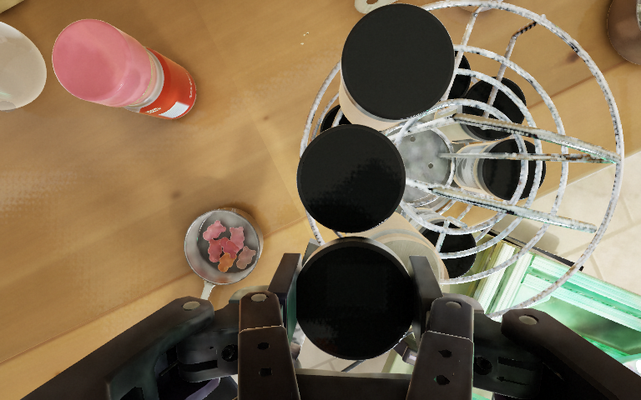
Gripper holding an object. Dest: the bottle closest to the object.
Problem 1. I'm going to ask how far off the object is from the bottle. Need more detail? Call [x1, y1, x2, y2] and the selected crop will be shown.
[190, 90, 500, 400]
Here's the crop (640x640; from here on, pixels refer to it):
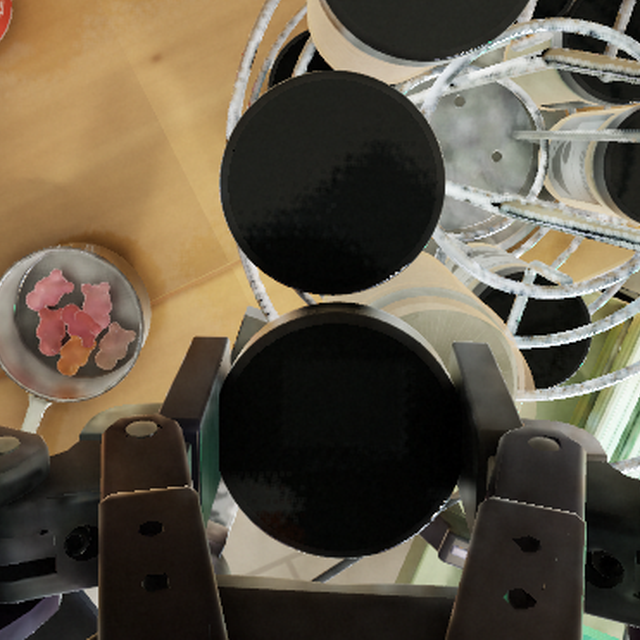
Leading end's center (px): (338, 417)
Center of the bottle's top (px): (427, 386)
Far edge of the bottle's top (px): (454, 465)
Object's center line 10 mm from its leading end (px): (337, 434)
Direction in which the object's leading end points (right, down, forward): [0.10, -0.07, 0.99]
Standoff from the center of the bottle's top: 23.3 mm
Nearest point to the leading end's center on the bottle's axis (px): (446, 423)
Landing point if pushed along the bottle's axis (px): (333, 382)
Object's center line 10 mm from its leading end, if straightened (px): (341, 436)

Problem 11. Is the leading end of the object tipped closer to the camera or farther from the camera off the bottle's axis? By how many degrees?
Farther, 3 degrees

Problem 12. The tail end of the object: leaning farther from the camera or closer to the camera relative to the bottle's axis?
Closer

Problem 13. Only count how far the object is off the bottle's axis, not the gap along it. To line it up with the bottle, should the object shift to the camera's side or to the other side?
the other side

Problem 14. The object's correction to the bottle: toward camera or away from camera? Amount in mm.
Away from camera, 7.5 mm.

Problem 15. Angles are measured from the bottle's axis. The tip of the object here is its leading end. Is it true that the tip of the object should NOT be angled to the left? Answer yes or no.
no

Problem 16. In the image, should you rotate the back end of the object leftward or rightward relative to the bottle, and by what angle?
Rightward, 3°
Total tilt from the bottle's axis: 4 degrees
